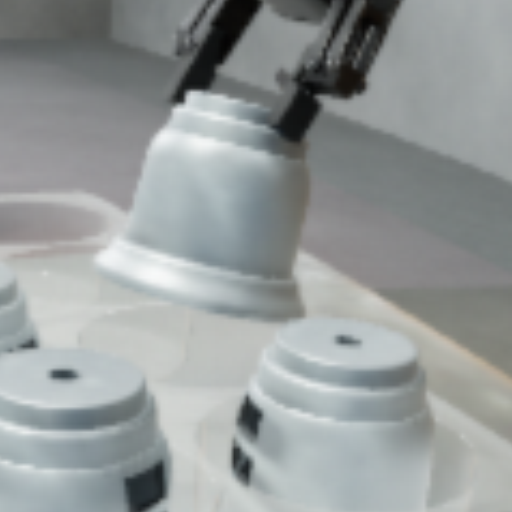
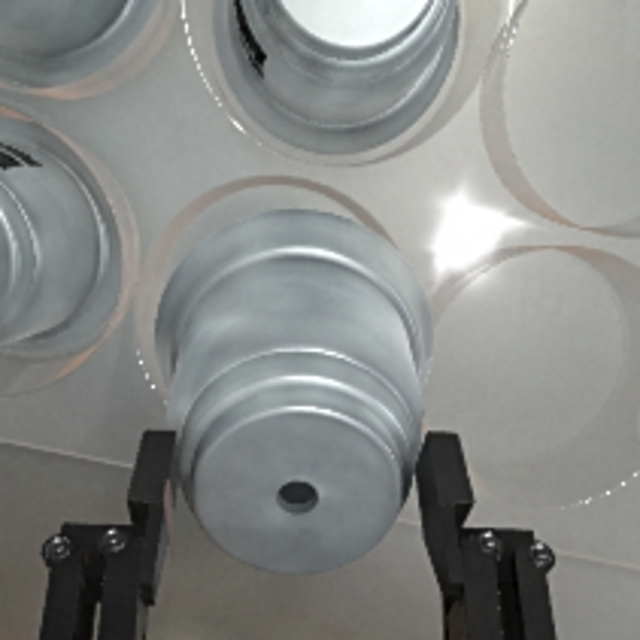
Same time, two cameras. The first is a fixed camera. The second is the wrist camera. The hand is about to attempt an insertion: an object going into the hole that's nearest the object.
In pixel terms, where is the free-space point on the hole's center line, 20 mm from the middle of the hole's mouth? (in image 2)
[273, 333]
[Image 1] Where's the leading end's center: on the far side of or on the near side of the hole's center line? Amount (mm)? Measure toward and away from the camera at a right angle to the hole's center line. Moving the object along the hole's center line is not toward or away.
8 mm to the far side
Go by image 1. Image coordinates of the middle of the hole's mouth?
[197, 342]
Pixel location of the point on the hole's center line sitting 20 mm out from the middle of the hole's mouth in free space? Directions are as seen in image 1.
[201, 297]
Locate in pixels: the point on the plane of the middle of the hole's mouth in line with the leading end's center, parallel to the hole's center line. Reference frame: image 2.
[295, 335]
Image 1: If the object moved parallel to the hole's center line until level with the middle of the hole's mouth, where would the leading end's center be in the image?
[195, 335]
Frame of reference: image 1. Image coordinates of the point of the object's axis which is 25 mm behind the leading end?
[213, 235]
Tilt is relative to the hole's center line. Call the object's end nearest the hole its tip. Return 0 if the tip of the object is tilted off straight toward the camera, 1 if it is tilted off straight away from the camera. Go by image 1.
0
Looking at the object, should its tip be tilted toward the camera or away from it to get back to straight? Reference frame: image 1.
away
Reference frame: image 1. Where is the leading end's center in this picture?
[198, 292]
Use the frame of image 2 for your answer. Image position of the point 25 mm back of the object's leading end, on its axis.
[295, 381]
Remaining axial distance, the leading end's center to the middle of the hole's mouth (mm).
19 mm
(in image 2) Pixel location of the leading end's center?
[295, 346]
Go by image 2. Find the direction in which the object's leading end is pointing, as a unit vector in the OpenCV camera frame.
[-0.03, -0.50, 0.87]
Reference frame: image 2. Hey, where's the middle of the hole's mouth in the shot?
[275, 322]
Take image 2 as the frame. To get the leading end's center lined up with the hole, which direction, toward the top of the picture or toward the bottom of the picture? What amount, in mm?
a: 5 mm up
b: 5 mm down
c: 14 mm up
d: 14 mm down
a
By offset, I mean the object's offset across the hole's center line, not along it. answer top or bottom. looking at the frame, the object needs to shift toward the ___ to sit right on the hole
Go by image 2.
top
